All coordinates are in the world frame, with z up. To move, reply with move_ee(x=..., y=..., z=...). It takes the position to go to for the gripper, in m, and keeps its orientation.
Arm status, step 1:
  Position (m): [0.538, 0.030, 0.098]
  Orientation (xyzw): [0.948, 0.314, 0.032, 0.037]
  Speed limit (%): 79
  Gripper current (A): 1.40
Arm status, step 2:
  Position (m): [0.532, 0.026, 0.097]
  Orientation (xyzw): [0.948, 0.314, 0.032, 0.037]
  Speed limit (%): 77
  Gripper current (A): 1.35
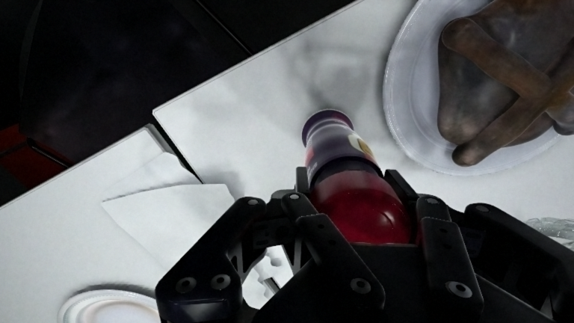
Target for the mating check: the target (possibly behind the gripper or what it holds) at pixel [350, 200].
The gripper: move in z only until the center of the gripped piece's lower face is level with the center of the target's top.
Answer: move_ee(x=0.532, y=0.026, z=0.083)
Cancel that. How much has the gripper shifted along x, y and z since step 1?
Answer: [-0.006, -0.004, -0.001]
